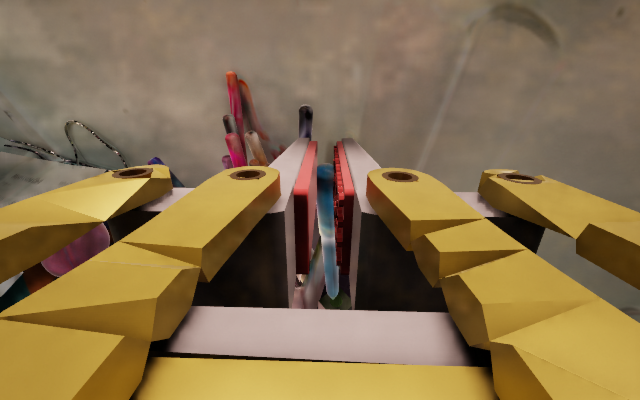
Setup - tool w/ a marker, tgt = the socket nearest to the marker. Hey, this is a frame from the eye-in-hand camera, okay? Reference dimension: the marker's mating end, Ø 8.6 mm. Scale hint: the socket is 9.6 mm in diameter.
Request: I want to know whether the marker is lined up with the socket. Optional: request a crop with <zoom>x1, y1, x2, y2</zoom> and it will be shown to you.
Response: <zoom>280, 240, 380, 340</zoom>
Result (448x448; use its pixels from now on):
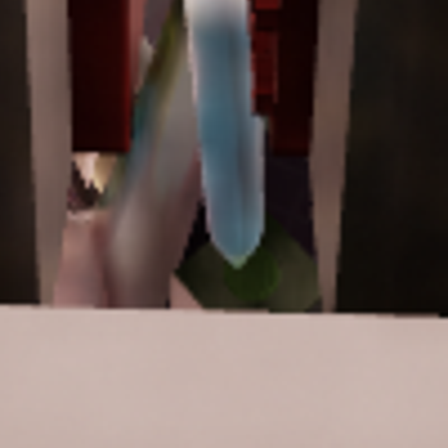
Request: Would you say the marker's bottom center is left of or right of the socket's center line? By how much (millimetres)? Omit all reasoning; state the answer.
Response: Left, 2 mm
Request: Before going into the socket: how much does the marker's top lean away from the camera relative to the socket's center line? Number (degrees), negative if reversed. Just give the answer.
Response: -1
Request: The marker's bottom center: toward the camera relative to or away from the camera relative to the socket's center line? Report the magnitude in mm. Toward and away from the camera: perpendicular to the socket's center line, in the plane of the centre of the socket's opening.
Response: Toward, 1 mm
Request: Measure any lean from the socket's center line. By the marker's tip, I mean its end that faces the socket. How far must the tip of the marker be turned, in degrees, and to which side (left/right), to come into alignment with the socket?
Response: 4 degrees, left
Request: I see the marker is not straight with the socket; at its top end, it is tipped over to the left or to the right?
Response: It is tipped to the left.
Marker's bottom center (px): (237, 263)
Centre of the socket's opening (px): (251, 273)
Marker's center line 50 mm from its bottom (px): (229, 119)
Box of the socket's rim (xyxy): [223, 245, 279, 301]
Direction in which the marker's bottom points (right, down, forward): [0.06, 0.66, 0.75]
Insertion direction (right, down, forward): [-0.01, 0.67, 0.74]
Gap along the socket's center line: 5 mm
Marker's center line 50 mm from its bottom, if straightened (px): (253, 115)
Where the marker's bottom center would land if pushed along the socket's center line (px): (236, 275)
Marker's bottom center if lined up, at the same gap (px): (252, 261)
